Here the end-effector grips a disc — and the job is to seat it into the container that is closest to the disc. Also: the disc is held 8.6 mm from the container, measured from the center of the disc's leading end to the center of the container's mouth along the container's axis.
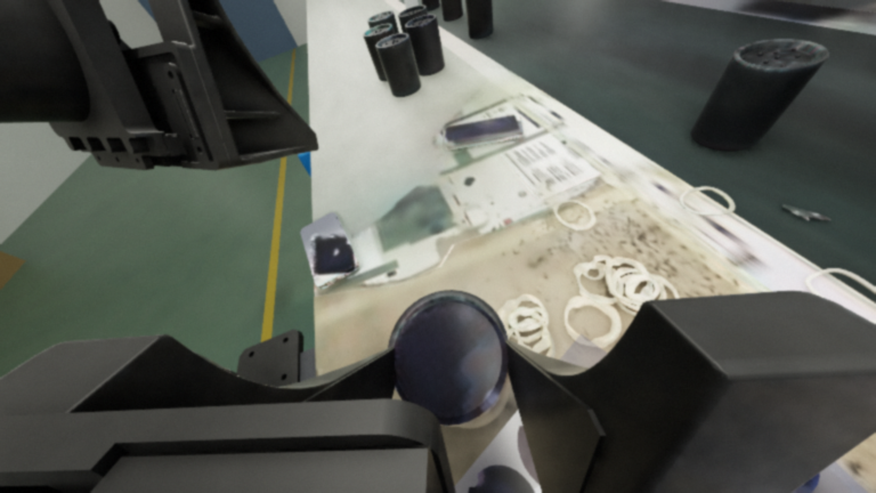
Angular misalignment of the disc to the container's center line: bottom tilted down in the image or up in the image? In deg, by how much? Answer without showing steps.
1 deg up
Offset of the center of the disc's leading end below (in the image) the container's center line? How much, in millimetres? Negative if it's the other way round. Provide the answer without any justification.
10
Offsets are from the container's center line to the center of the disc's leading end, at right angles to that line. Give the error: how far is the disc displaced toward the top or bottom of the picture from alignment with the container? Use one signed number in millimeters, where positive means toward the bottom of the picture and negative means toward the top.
+10 mm
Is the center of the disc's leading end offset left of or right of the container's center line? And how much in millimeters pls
5 mm right
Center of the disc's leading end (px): [451, 359]
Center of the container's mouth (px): [445, 345]
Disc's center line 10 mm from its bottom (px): [447, 355]
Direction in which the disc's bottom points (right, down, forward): [0.23, 0.57, 0.79]
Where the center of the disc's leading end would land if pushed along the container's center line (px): [454, 363]
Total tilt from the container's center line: 1 deg
